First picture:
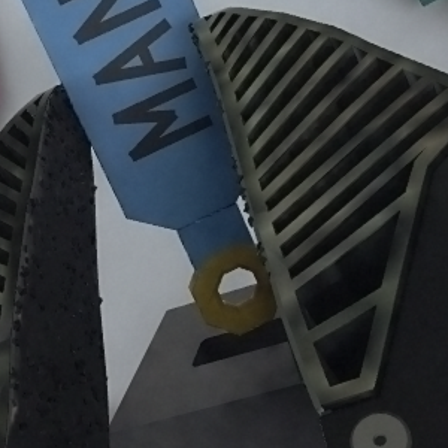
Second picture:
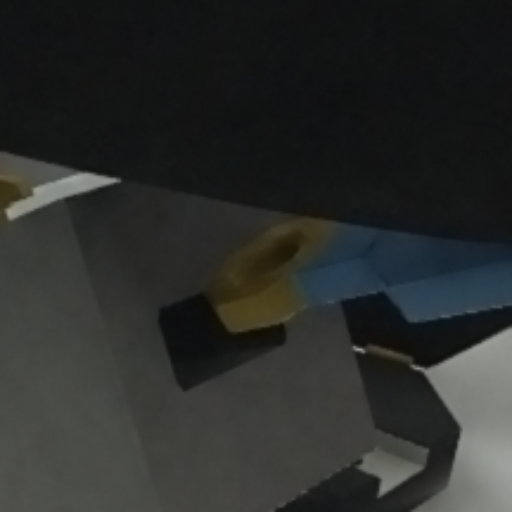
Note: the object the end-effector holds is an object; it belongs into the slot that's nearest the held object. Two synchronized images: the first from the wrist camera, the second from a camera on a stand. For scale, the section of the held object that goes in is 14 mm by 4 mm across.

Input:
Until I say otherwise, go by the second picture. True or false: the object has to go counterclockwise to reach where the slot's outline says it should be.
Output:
False.
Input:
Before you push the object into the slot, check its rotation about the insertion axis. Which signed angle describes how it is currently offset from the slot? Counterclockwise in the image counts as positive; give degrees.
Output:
+23°
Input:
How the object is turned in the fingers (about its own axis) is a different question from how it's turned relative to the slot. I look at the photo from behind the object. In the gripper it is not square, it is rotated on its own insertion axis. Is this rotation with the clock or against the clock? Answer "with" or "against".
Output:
against
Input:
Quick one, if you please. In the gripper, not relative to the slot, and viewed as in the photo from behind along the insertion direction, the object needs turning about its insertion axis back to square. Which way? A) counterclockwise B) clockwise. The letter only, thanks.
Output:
B
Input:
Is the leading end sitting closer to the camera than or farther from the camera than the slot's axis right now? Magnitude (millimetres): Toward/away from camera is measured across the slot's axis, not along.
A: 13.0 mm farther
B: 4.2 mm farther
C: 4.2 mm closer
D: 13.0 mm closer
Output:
C
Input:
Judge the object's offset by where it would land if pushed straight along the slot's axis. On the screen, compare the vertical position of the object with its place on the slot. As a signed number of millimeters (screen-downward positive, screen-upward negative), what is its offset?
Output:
-4.4 mm
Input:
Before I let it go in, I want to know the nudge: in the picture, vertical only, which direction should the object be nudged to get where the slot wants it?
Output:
Down
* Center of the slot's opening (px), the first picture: [249, 338]
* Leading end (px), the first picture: [254, 323]
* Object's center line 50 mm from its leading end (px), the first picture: [121, 31]
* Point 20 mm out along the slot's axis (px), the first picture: [202, 232]
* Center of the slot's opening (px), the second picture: [225, 327]
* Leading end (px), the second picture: [223, 287]
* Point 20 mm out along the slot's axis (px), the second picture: [386, 296]
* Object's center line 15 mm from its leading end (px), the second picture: [347, 254]
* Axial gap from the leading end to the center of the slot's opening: 4.5 mm
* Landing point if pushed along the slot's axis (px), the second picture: [192, 294]
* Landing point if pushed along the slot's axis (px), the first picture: [265, 348]
